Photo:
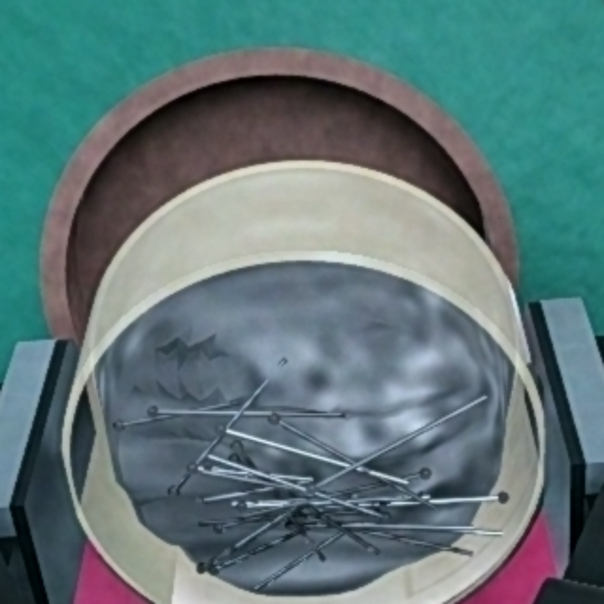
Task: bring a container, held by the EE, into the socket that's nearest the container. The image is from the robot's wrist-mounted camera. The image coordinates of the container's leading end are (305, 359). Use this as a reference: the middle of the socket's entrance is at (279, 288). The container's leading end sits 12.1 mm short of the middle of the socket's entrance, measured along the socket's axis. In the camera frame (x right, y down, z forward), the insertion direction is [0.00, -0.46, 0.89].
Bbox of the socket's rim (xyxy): [66, 74, 493, 473]
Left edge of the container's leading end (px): (88, 354)
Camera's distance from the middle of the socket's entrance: 19.9 cm
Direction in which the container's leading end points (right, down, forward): [0.00, -0.56, 0.83]
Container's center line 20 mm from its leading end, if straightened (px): (305, 429)
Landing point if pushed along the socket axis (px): (305, 323)
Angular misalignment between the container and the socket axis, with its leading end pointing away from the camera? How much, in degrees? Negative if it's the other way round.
-6
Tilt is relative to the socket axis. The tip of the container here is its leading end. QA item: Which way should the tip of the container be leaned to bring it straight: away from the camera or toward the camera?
The tip should be leaned 6° away from the camera.
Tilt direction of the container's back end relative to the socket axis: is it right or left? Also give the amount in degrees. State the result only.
0 degrees
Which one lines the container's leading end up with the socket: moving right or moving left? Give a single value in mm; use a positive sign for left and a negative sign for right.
3.7
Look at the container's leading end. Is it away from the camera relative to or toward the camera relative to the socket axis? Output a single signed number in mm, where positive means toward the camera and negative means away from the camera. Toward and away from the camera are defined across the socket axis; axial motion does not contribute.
-5.3
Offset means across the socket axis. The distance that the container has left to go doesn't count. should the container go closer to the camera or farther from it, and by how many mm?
closer to the camera, 5.3 mm
